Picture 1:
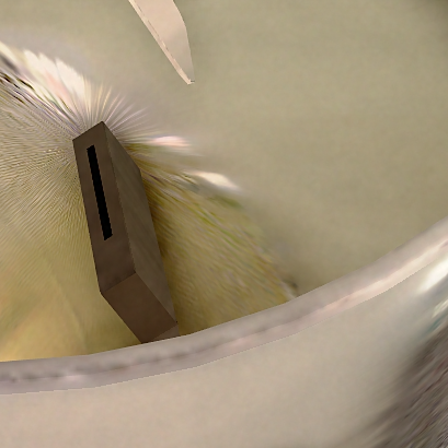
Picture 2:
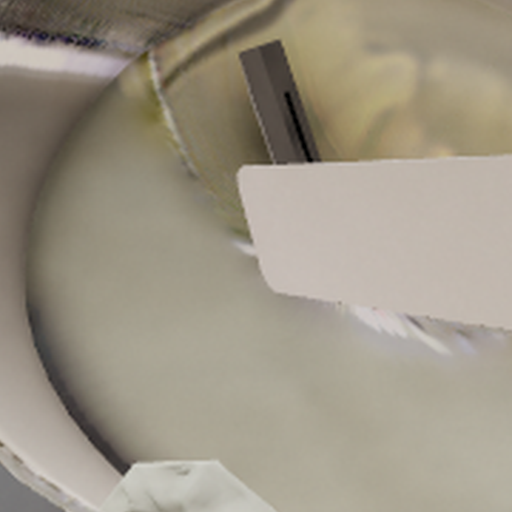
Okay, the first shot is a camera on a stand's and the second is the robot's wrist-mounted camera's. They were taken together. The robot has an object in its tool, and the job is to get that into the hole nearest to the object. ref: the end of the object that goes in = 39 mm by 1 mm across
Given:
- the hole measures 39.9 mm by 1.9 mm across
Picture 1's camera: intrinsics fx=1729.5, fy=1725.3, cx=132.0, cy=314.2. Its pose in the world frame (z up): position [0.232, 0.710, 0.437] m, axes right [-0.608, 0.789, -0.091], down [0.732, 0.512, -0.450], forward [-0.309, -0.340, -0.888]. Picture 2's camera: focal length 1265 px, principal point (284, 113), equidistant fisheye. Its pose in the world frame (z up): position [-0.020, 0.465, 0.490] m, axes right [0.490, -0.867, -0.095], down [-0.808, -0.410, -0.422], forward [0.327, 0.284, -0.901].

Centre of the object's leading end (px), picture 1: (189, 55)
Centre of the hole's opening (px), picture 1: (98, 190)
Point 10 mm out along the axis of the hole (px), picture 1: (72, 156)
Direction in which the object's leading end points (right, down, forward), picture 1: [0.53, 0.70, 0.48]
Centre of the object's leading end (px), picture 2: (250, 228)
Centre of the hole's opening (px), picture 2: (306, 151)
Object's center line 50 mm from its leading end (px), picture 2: (328, 234)
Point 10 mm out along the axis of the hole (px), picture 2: (321, 149)
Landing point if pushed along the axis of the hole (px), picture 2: (239, 229)
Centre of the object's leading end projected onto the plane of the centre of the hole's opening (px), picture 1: (209, 83)

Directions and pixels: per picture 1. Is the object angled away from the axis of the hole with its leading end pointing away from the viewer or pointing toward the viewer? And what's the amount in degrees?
Toward, 2°

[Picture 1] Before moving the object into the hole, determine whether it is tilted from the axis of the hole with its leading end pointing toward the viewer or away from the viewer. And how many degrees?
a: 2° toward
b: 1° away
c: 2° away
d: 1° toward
a

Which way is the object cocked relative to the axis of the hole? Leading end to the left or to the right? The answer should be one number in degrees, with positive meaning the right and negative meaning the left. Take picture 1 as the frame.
-2

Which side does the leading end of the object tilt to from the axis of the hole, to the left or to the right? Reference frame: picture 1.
Left

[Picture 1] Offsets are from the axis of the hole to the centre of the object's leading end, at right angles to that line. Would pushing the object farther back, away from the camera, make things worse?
Yes

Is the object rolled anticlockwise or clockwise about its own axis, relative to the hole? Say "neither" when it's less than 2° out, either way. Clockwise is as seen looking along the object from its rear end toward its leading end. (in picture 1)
Clockwise

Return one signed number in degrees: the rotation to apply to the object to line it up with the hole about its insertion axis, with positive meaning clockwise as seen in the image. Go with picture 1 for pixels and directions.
-3

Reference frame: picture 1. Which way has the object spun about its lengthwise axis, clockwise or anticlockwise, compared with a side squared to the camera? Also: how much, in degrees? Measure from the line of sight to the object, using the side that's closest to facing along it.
Clockwise, 10°

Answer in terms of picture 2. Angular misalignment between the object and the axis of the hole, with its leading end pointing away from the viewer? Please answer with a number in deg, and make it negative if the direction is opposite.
0
